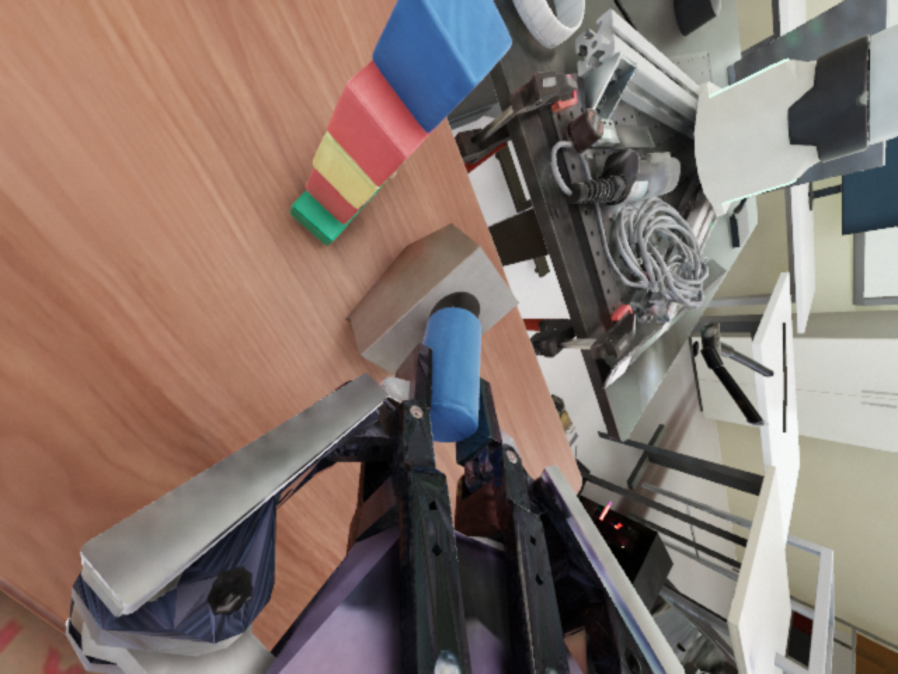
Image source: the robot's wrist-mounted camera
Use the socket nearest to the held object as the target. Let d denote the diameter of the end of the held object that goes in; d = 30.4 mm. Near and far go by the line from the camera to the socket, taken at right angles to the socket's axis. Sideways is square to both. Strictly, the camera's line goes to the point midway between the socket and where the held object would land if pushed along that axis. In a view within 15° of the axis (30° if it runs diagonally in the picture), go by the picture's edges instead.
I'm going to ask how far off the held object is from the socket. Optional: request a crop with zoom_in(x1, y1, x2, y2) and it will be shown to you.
zoom_in(310, 240, 580, 510)
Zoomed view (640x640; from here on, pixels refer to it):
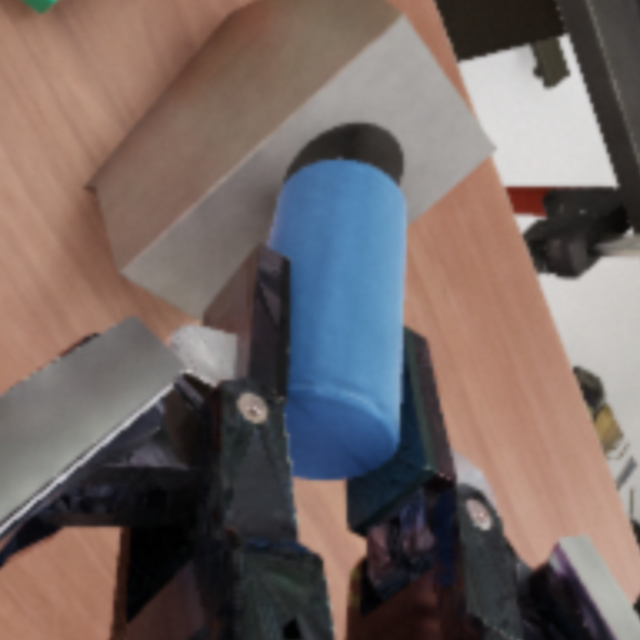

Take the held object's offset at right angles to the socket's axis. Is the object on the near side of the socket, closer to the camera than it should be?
Yes

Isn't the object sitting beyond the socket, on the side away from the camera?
No

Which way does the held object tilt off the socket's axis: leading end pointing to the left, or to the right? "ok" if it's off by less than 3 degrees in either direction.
Right

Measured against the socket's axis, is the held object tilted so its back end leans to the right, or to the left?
Left
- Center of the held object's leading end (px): [342, 208]
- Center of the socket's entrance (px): [344, 181]
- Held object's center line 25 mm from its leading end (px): [332, 287]
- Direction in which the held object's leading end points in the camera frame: [0.09, -0.67, 0.73]
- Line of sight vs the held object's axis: 41 degrees
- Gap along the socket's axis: 10.7 mm
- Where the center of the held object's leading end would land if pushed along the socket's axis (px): [324, 184]
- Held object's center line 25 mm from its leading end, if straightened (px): [388, 276]
